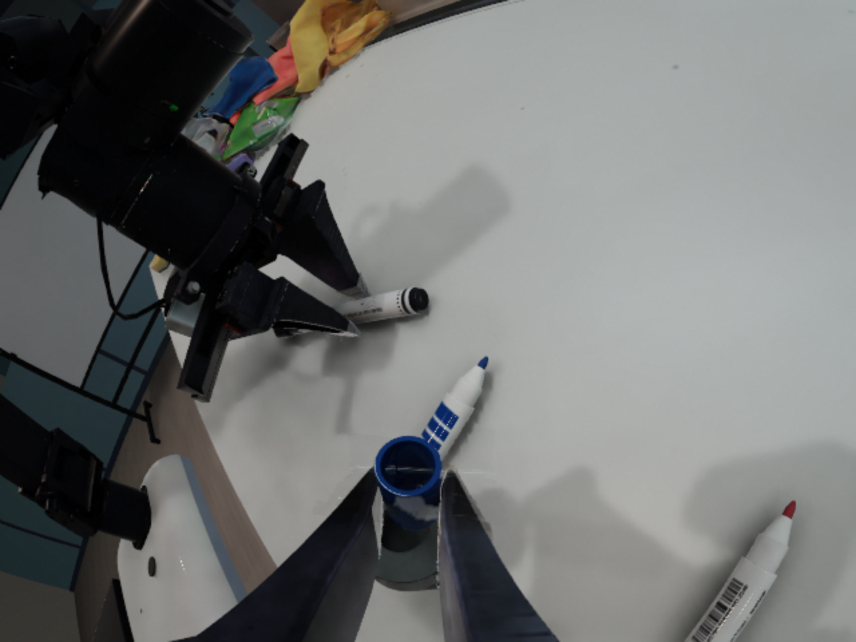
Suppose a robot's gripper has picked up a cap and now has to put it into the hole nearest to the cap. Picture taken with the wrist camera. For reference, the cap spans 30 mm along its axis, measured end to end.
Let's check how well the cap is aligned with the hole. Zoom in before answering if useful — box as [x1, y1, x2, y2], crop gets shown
[320, 460, 470, 610]
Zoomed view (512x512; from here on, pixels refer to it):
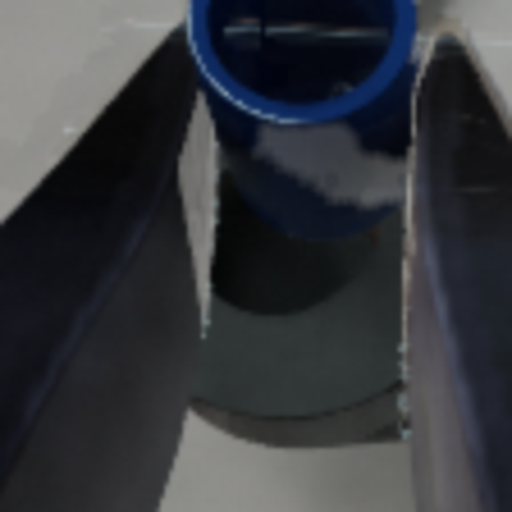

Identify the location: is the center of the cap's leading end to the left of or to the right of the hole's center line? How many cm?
0.57 cm right

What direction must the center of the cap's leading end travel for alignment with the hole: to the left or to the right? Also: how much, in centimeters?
0.57 cm left

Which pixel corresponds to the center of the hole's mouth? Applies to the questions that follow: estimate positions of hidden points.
(283, 233)

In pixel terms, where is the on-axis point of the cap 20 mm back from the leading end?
(321, 73)

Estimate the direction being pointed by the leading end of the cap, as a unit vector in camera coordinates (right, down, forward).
[0.02, 0.68, 0.74]

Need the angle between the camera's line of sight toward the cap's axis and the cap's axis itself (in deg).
17.9

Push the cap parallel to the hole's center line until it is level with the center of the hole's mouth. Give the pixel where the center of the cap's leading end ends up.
(341, 219)

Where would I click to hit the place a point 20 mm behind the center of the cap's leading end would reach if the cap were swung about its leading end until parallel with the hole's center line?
(321, 74)

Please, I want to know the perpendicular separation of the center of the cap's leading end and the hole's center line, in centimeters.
0.57
